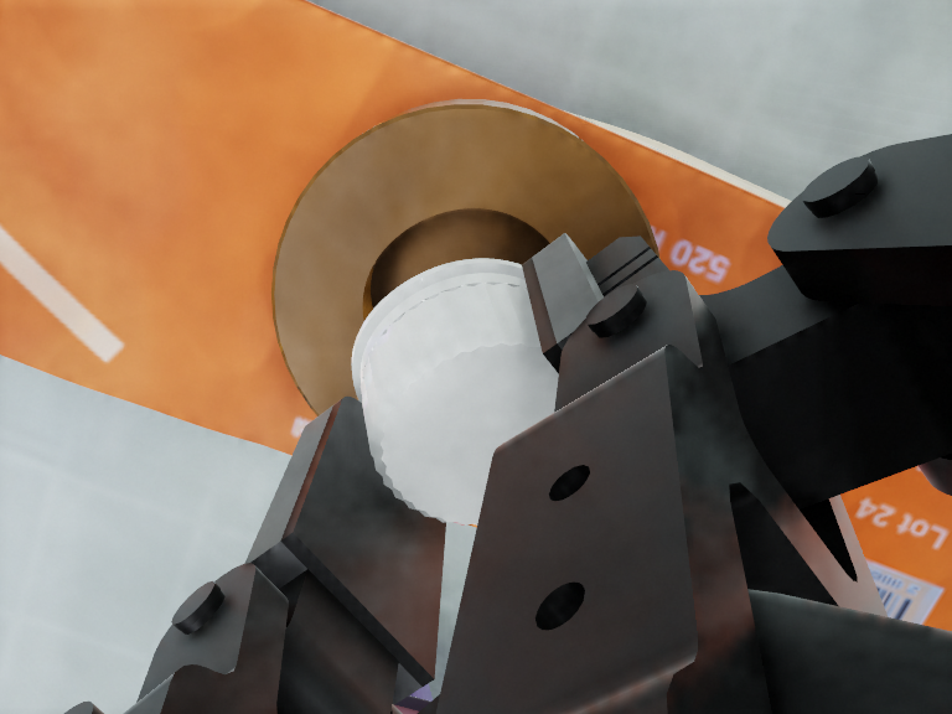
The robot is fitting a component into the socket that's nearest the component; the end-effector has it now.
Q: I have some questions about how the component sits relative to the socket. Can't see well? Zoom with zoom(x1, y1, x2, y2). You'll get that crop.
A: zoom(290, 120, 720, 550)
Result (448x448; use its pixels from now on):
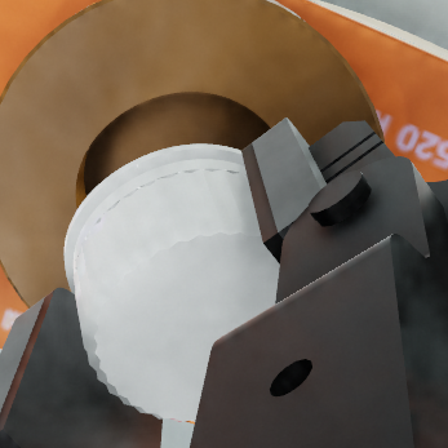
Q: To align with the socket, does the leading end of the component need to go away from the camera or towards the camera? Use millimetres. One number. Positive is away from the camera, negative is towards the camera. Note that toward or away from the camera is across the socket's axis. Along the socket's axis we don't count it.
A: -0.2
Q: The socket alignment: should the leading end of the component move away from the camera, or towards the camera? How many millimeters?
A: towards, 0.2 mm
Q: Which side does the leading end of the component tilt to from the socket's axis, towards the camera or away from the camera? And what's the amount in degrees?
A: towards, 11.4°
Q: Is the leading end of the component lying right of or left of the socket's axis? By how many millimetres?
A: right, 0.5 mm
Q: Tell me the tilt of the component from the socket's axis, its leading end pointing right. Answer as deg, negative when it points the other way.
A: -8.7
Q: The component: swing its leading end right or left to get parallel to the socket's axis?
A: right
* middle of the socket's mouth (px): [184, 195]
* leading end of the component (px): [185, 249]
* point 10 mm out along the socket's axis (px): [183, 213]
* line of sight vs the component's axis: 30.8°
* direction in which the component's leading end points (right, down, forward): [-0.13, -0.49, 0.86]
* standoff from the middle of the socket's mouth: 26.3 mm
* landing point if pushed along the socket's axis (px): [188, 197]
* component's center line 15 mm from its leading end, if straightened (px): [183, 290]
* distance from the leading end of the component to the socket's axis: 0.6 mm
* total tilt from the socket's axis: 14.3°
